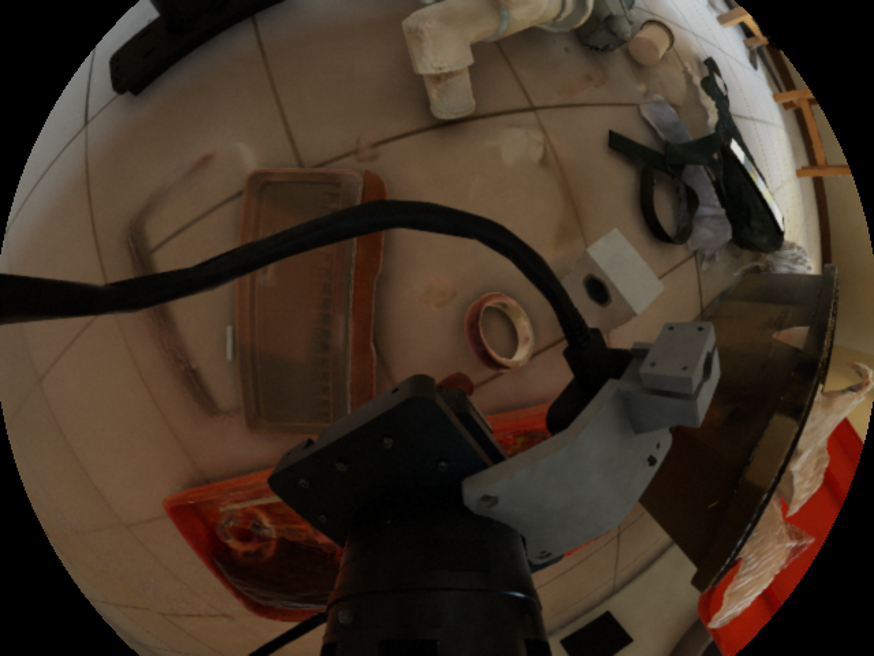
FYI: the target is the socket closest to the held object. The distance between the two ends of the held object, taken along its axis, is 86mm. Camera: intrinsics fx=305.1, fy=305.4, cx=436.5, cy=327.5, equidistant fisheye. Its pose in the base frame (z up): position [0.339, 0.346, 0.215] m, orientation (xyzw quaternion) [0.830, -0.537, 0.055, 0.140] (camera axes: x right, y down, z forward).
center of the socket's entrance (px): x=596, y=290
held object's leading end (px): x=470, y=378
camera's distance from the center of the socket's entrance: 21.1 cm
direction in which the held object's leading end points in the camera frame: [0.81, -0.59, -0.04]
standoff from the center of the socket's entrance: 101 mm
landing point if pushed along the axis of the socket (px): x=590, y=290
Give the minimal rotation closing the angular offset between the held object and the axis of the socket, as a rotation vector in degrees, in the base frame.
[4, 6, -5]
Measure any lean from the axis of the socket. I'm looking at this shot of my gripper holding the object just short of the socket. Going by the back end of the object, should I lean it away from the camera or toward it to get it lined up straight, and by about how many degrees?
Toward the camera, 9°
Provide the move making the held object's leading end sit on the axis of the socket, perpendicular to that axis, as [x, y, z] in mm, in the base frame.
[0.2, 0.3, 7.0]
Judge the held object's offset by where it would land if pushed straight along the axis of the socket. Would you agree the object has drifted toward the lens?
No
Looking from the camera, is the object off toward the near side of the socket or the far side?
Far side
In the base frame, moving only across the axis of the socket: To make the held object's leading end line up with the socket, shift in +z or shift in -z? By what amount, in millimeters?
+z, 7 mm
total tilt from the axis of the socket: 9 degrees
